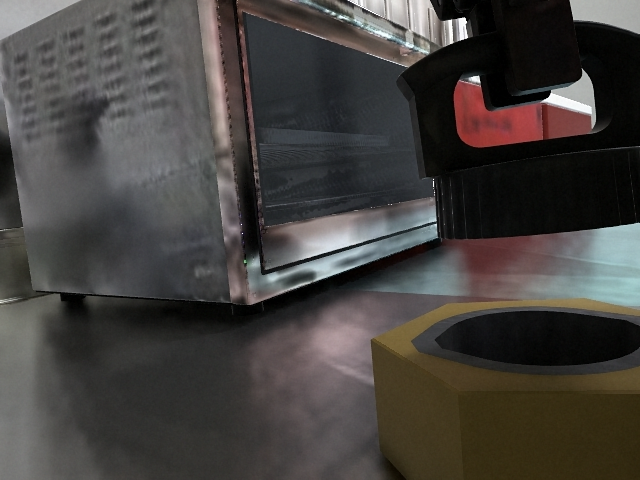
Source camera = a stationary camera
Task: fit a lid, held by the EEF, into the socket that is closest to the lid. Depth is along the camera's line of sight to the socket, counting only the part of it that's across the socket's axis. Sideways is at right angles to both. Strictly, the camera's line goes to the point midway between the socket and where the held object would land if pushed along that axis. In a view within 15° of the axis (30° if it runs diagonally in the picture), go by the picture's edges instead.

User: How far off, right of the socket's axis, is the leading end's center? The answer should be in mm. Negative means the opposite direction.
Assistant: 2.8
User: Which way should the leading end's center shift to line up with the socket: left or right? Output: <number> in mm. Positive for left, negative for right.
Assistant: 2.8
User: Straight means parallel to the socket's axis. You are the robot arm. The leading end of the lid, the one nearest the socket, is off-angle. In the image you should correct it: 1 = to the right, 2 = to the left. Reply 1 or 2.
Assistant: 2
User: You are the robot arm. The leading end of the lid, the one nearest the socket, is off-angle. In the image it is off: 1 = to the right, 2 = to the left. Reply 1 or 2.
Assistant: 1
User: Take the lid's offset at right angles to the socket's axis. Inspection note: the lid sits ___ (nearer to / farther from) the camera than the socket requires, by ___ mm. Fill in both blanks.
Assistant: Nearer to, 20.3 mm
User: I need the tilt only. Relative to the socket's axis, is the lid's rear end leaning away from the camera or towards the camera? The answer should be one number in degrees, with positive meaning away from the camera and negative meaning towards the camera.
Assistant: 2.3
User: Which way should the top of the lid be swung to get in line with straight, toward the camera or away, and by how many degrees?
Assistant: Toward the camera, 2.3°
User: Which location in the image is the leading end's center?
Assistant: x=539, y=227
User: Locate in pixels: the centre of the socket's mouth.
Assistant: x=536, y=333
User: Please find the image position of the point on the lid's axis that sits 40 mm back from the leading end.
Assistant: x=527, y=111
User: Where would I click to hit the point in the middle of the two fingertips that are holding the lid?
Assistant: x=532, y=95
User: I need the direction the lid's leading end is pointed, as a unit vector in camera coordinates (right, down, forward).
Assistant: [0.12, 0.99, 0.04]
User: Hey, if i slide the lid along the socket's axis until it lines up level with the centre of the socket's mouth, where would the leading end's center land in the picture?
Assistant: x=545, y=350
